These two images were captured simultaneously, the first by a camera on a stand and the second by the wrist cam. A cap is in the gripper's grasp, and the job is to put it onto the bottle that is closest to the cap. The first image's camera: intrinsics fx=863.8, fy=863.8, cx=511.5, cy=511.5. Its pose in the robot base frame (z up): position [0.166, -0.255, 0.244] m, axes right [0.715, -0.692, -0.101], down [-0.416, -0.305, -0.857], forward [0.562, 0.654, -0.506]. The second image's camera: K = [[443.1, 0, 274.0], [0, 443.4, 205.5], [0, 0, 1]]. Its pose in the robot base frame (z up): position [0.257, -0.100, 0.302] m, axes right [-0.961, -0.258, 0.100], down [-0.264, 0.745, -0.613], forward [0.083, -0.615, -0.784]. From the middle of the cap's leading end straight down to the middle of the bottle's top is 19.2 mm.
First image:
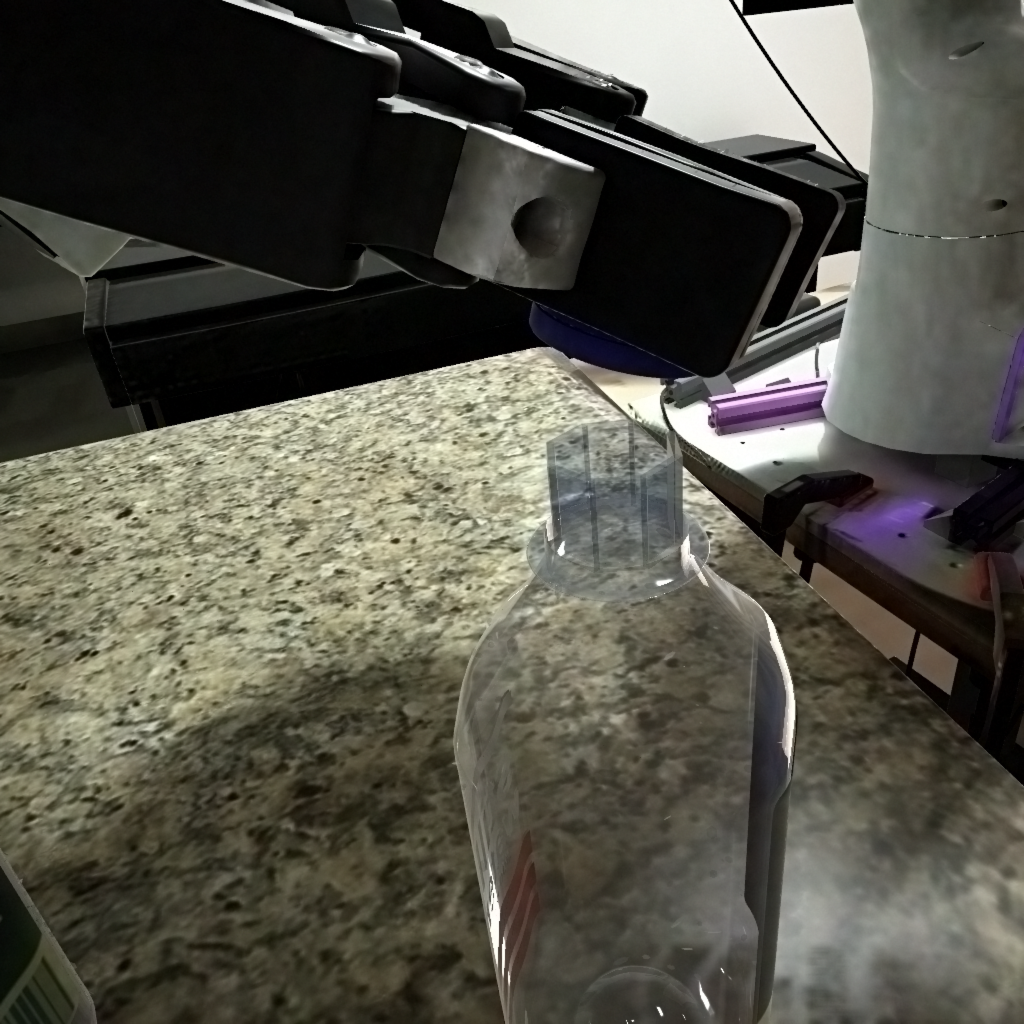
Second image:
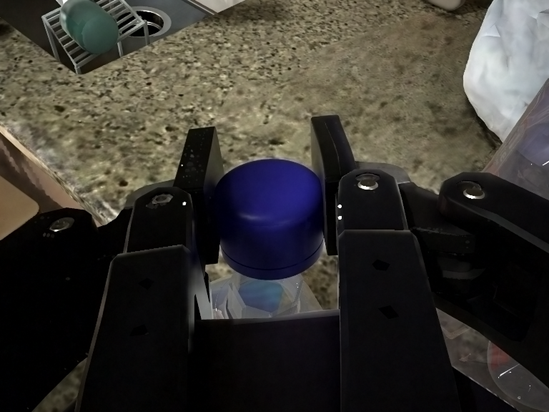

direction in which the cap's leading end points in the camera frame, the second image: [0.06, 0.79, 0.61]
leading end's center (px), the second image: (272, 242)
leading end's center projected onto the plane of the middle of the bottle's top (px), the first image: (624, 450)
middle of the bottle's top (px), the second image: (266, 281)
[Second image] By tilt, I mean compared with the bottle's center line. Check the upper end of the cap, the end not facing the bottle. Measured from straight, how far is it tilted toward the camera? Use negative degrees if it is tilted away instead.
-13°
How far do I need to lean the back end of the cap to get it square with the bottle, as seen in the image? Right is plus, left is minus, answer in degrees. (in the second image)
11°
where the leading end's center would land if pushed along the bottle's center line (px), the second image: (266, 275)
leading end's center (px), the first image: (619, 341)
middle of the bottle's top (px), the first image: (612, 449)
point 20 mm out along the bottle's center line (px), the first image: (606, 335)
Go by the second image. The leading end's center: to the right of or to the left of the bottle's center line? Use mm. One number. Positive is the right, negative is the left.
-0.5
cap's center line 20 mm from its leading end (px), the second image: (267, 185)
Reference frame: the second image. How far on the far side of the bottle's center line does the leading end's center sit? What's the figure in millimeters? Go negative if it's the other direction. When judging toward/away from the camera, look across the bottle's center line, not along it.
+2.1
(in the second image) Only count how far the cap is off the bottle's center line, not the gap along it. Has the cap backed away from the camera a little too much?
Yes
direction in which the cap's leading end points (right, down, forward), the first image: [-0.19, 0.85, 0.49]
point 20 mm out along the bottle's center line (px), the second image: (273, 247)
